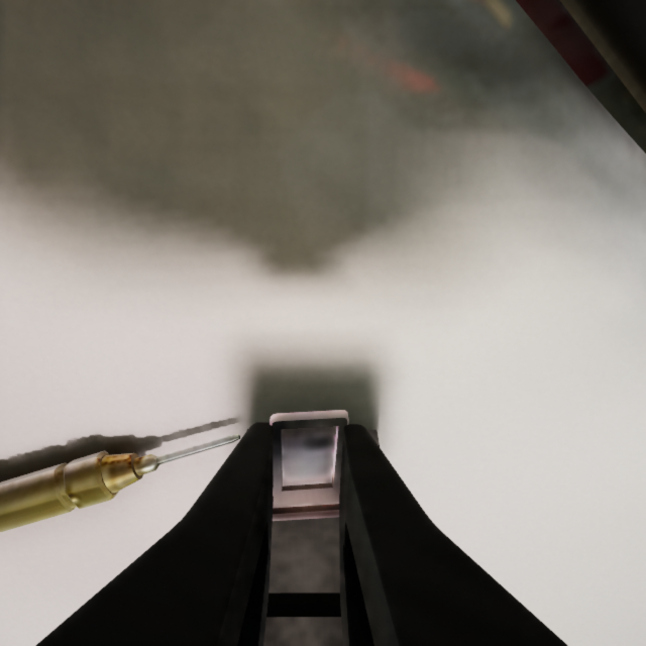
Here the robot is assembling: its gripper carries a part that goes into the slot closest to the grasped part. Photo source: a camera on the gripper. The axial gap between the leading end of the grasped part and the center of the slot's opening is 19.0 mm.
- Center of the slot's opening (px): (316, 604)
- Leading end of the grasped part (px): (306, 514)
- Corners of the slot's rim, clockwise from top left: (265, 593), (366, 592), (368, 616), (264, 617)
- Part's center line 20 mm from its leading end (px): (301, 420)
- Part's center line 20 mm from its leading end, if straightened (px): (309, 417)
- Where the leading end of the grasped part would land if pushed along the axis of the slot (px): (303, 591)

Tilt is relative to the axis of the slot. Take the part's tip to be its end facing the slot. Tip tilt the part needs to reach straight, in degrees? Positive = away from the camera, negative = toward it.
-2°

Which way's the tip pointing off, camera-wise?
Away from the camera.

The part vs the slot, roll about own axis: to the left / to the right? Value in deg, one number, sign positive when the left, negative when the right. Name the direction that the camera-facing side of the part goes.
-2

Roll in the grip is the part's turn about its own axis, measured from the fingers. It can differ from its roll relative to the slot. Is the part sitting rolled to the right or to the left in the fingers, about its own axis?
Right

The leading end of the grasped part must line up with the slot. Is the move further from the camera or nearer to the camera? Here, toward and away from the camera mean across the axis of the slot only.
Nearer

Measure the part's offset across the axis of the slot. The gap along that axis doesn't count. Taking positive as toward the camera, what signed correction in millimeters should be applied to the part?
+3 mm

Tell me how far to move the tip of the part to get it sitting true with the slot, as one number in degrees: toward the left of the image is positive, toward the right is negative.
3°

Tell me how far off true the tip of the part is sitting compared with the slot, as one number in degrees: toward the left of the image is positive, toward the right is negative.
-3°
